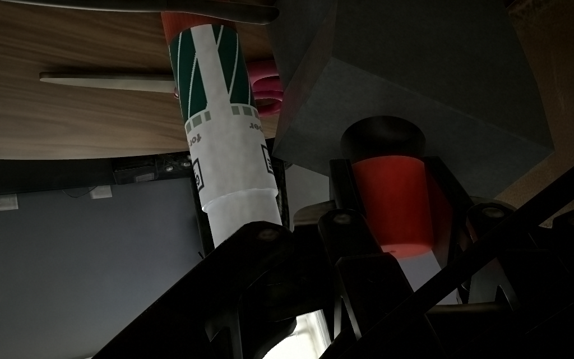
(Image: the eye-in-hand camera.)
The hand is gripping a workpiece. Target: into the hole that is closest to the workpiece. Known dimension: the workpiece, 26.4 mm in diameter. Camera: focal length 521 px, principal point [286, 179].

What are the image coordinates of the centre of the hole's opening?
[382, 146]
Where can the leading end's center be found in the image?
[383, 171]
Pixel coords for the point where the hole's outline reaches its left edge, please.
[340, 146]
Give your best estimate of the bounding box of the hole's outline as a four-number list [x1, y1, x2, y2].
[340, 115, 426, 174]
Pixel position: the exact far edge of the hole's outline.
[382, 174]
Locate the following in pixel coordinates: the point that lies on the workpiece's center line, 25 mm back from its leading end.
[392, 247]
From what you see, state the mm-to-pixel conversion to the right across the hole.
3.0
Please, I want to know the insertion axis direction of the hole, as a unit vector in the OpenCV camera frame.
[0.13, -0.77, 0.63]
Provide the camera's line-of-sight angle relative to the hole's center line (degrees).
46.7°
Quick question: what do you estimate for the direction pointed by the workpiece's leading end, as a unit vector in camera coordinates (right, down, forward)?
[-0.04, -0.94, 0.35]
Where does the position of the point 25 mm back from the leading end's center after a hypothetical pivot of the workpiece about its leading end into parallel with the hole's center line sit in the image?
[383, 236]
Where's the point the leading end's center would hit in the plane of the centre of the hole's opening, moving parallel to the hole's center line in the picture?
[384, 146]
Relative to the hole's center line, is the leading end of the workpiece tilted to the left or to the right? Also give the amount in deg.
left, 6.4°
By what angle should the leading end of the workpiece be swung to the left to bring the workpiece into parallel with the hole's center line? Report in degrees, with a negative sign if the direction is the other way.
-6.4
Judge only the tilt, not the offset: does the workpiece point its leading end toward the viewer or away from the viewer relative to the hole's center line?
toward
